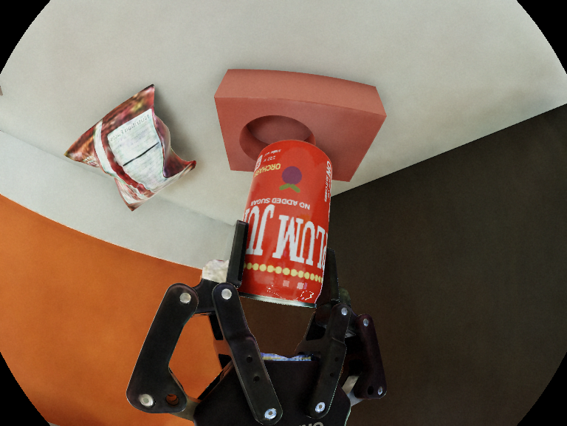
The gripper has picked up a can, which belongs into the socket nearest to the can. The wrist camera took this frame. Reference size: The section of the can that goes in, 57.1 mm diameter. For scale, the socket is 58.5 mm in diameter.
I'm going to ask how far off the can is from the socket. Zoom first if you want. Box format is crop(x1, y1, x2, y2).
crop(150, 20, 470, 340)
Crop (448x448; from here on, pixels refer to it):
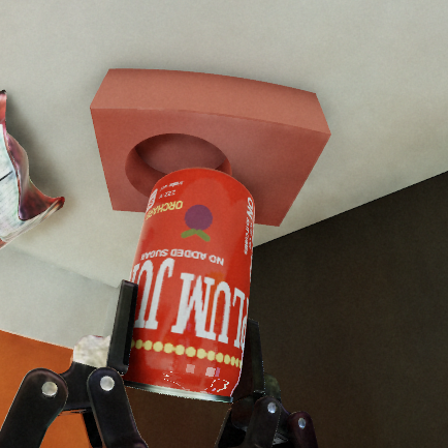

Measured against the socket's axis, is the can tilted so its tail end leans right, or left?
left

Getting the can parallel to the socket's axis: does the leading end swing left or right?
left

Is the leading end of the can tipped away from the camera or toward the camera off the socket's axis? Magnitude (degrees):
toward, 1°

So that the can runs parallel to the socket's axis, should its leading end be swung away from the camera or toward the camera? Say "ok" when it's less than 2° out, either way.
ok

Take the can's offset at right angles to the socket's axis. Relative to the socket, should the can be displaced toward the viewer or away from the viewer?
Toward the viewer

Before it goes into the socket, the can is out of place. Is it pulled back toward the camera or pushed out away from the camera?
Pushed out

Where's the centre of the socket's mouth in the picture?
(177,173)

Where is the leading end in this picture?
(203,195)

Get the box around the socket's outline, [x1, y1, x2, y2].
[125, 133, 231, 205]

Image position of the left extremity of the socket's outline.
(125,170)

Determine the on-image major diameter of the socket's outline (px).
107 px

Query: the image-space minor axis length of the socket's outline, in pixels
71 px

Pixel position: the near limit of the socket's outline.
(179,133)

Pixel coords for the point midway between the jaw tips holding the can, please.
(187,304)

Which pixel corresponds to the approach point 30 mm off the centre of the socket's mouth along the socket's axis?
(172,219)

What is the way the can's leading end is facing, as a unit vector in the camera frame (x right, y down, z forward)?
[0.15, -0.91, 0.39]

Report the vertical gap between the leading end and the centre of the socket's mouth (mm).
7.1 mm

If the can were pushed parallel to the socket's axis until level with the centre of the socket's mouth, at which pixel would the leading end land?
(204,186)
